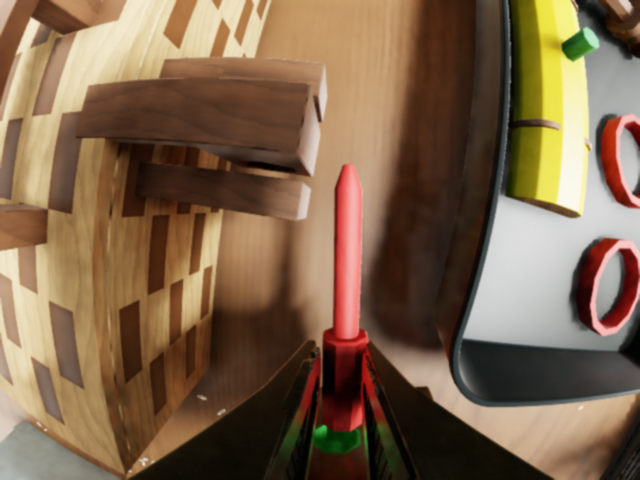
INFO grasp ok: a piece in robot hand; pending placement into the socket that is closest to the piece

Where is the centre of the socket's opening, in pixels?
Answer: (335, 436)
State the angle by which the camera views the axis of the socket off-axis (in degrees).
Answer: 47
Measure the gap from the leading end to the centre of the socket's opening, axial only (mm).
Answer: 7.2
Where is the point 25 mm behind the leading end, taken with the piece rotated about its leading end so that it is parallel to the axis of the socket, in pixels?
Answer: (345, 362)
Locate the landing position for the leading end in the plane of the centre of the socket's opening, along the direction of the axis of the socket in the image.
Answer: (340, 434)
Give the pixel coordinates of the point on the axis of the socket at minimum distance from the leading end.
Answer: (336, 423)
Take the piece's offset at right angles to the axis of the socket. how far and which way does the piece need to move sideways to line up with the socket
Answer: 1.7 mm left
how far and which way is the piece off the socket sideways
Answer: 1.7 mm right
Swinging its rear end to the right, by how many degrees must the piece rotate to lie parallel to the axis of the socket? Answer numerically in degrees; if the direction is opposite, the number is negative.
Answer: 1
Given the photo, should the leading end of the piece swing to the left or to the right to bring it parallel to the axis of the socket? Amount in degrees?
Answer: 1° left
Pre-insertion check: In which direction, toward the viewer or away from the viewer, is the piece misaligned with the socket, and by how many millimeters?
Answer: Away from the viewer, 1.8 mm
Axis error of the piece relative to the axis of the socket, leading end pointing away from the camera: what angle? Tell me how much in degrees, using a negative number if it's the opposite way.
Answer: 1
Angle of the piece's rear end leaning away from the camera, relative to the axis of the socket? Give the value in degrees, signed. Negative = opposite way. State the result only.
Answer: -1
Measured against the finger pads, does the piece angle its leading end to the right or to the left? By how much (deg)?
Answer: 1° left
